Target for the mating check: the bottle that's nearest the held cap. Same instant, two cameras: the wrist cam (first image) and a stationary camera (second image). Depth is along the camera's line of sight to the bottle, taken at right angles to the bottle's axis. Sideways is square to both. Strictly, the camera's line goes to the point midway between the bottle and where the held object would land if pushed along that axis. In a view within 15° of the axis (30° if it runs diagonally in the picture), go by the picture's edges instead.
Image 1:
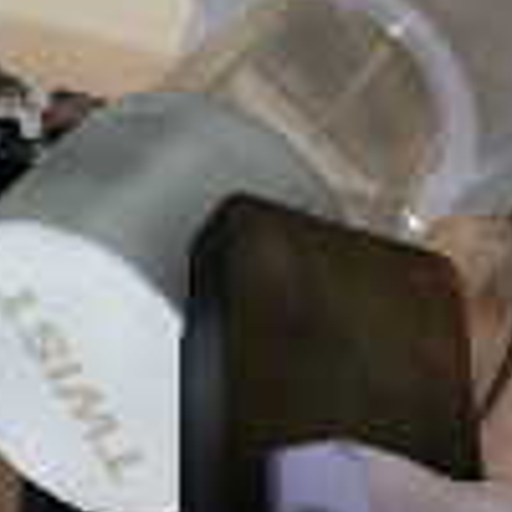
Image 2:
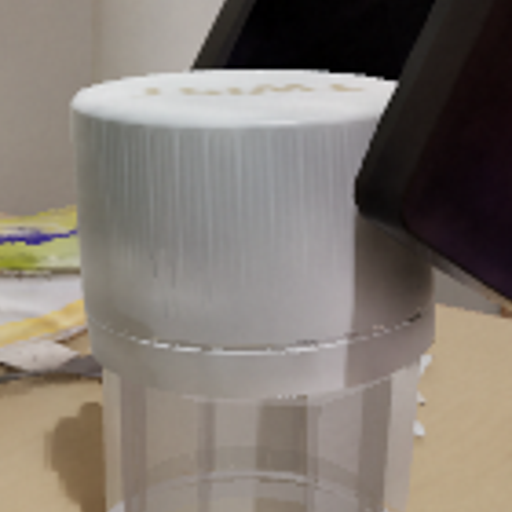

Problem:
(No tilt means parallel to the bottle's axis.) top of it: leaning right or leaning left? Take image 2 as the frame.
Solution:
left
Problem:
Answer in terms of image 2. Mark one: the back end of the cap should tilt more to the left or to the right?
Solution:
right
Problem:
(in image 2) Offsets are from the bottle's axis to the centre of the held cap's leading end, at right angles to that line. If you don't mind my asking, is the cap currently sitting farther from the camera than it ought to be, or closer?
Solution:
closer
